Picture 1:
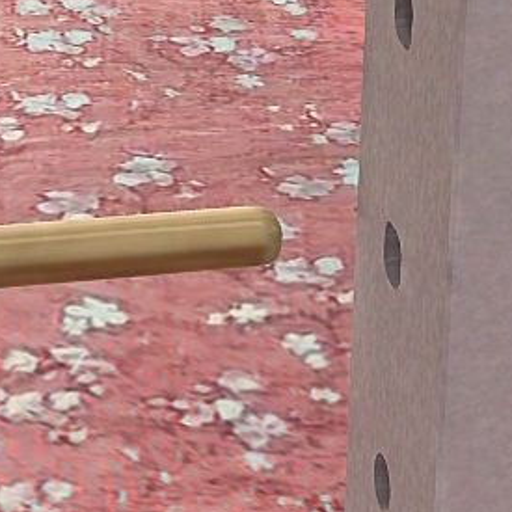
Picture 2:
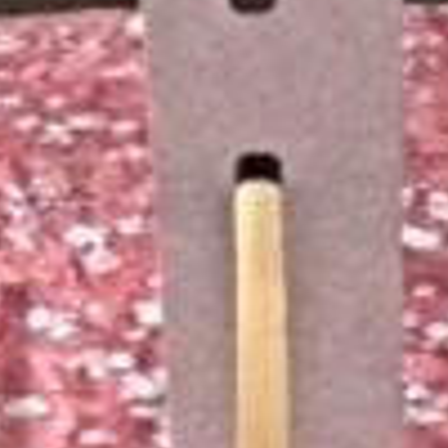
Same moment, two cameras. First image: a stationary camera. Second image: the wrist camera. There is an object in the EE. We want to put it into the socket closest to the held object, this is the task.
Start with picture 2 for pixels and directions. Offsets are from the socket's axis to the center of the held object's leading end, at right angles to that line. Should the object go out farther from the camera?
Yes

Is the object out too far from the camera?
No
